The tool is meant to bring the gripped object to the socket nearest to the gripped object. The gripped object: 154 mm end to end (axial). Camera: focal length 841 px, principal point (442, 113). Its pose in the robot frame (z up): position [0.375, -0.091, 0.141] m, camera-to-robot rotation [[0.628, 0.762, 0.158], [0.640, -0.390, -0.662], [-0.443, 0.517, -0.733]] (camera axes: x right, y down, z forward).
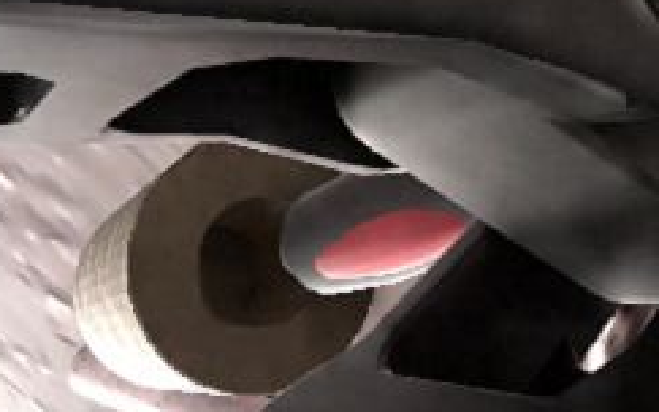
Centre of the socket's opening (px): (262, 260)
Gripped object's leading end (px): (302, 249)
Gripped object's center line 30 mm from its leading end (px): (415, 210)
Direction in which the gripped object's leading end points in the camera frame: [-0.67, 0.30, 0.68]
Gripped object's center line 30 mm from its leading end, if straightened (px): (380, 226)
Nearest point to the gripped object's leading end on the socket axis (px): (269, 258)
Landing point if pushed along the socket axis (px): (295, 252)

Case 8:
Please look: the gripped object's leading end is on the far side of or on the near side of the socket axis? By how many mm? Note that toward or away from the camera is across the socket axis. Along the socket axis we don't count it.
Far side, 6.2 mm

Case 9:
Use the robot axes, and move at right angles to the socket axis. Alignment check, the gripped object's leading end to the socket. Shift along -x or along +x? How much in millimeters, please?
-x, 3.0 mm

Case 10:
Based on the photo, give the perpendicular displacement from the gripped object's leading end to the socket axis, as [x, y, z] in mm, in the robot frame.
[-3.0, -1.4, 5.2]

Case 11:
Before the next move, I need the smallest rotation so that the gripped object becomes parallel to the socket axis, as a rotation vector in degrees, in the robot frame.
[12, -1, 5]

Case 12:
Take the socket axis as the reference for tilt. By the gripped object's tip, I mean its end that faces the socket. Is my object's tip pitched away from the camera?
No.

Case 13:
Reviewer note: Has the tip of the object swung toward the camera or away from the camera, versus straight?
The tip has swung 13° toward the camera.
